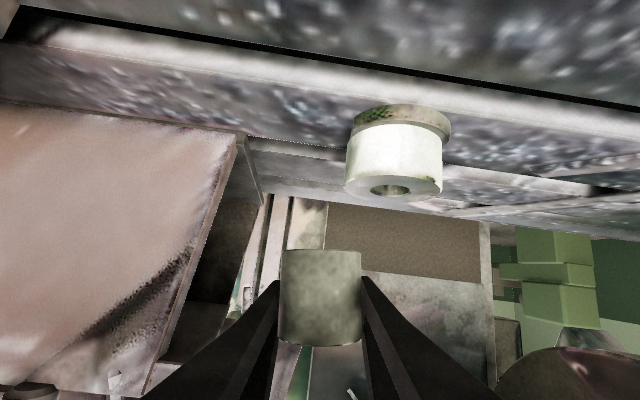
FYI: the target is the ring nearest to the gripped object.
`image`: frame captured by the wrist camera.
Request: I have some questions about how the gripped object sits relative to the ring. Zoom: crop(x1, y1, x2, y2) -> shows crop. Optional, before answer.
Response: crop(160, 80, 480, 400)
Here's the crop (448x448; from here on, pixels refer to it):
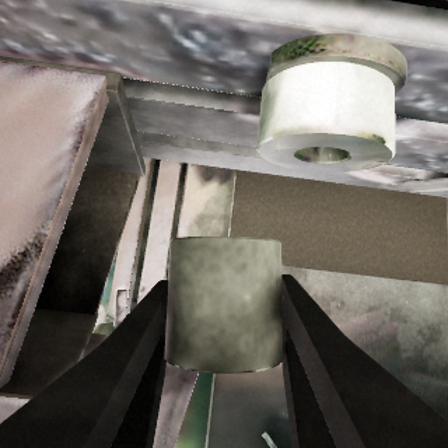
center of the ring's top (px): [322, 156]
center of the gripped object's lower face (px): [225, 240]
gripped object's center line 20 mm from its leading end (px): [224, 309]
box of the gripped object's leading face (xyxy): [170, 236, 280, 244]
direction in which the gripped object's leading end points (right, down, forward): [0.02, -0.96, 0.26]
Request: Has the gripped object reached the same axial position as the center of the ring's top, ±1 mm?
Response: no
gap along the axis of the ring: 28 mm
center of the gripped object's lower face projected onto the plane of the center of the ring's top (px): [235, 153]
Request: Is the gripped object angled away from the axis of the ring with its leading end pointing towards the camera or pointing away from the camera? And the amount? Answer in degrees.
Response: 0°
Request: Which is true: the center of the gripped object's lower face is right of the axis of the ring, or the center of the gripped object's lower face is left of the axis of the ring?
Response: left
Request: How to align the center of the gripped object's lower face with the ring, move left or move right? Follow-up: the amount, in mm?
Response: 27 mm right
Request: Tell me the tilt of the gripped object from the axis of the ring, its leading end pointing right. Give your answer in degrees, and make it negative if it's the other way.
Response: -6
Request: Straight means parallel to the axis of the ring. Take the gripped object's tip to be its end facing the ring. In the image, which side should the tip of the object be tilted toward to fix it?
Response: Right
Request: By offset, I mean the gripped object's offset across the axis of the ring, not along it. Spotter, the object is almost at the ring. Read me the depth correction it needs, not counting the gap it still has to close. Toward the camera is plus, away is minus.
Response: +5 mm
